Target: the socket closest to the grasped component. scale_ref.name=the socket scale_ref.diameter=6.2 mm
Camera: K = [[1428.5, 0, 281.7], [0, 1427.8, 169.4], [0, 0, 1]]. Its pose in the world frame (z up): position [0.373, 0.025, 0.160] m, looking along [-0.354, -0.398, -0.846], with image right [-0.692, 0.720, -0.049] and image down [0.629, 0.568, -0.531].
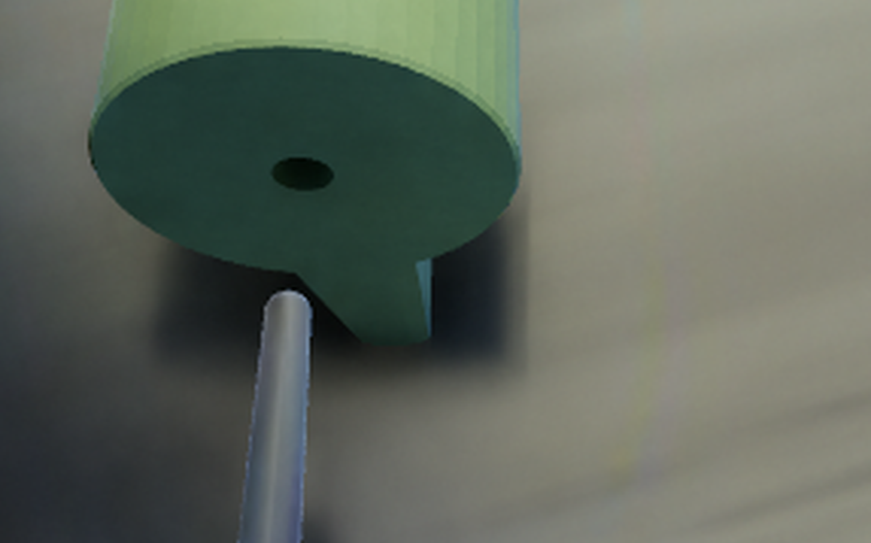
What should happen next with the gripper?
Move the grasped component 9.3 mm away from the camera. Then guide it straight in.
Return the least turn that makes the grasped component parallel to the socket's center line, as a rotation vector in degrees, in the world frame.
[1, -1, 0]
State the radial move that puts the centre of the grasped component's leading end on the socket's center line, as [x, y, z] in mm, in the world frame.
[0.3, -0.4, -9.2]
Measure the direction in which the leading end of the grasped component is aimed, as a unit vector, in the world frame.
[-0.77, -0.64, 0.03]
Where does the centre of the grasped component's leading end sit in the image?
(289, 294)
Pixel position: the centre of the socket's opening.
(302, 174)
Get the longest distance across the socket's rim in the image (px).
63
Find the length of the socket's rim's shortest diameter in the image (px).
33
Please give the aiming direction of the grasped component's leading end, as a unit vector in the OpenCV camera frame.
[0.07, -0.86, 0.50]
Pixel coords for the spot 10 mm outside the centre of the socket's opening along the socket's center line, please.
(294, 263)
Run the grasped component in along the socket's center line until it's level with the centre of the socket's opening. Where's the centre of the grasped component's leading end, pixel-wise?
(303, 122)
